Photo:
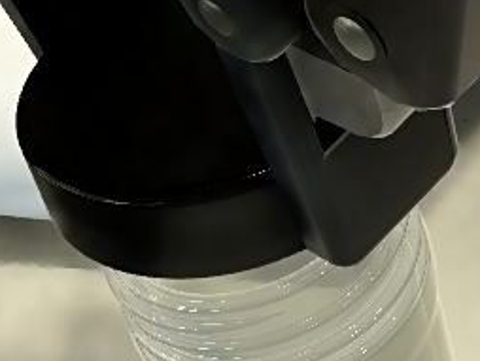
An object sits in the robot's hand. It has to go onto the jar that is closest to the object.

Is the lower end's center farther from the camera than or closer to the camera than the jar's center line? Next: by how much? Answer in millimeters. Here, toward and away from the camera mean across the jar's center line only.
0.2 mm farther
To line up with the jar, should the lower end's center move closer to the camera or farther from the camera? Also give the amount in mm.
0.2 mm closer
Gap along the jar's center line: 8.5 mm
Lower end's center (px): [221, 146]
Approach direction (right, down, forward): [0.30, 0.61, 0.73]
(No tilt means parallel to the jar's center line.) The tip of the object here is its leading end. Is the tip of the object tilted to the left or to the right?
The tip is tilted to the left.
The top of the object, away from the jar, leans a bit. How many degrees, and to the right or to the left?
5° to the right
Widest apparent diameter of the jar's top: 304 px
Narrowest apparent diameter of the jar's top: 195 px
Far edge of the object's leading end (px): [183, 52]
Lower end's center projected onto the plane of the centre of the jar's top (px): [239, 191]
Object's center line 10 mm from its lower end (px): [204, 86]
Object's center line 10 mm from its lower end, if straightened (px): [197, 88]
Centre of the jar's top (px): [241, 192]
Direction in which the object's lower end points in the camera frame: [0.21, 0.64, 0.74]
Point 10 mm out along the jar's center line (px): [219, 138]
